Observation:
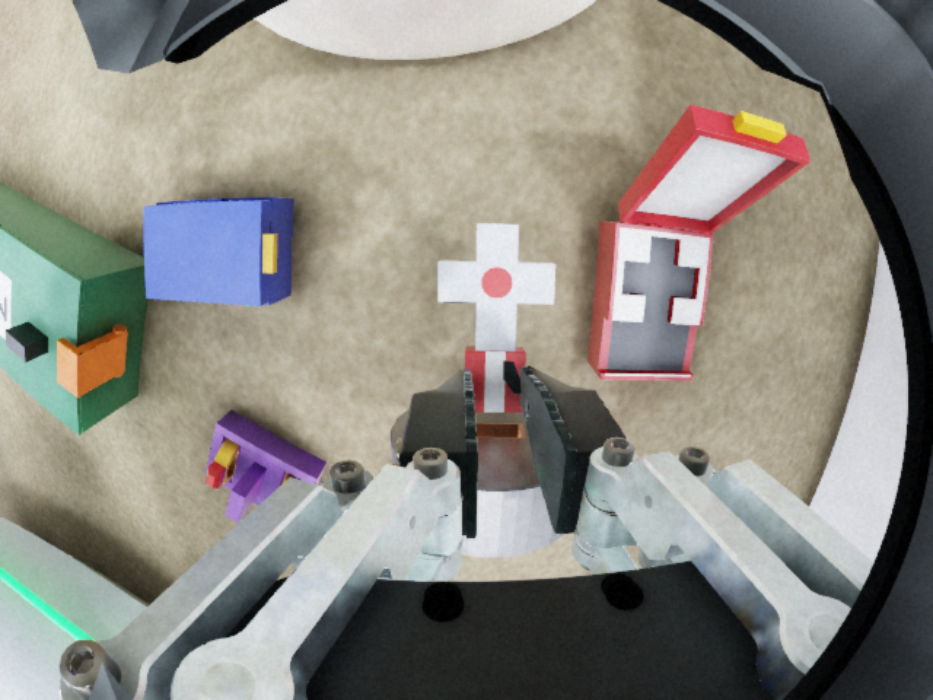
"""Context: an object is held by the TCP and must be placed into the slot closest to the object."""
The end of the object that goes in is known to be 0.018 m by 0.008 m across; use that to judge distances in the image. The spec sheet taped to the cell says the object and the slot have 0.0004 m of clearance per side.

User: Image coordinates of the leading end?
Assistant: [493, 407]
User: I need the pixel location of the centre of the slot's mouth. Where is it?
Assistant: [491, 430]
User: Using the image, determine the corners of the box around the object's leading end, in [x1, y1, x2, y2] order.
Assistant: [464, 403, 523, 412]
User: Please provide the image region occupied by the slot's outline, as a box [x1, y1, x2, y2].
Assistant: [461, 423, 521, 437]
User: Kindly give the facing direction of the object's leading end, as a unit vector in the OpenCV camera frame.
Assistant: [-0.01, 0.97, 0.24]
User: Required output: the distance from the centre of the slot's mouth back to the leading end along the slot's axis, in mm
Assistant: 8
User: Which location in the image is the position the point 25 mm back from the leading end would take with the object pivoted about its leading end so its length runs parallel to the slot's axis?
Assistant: [497, 330]
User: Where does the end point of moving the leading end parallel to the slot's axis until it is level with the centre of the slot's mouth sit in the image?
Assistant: [492, 430]
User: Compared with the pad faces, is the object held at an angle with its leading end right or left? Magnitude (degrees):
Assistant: 0°
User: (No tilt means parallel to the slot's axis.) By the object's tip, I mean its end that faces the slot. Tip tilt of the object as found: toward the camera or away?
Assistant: As found, the tip is tilted 4° toward the camera.
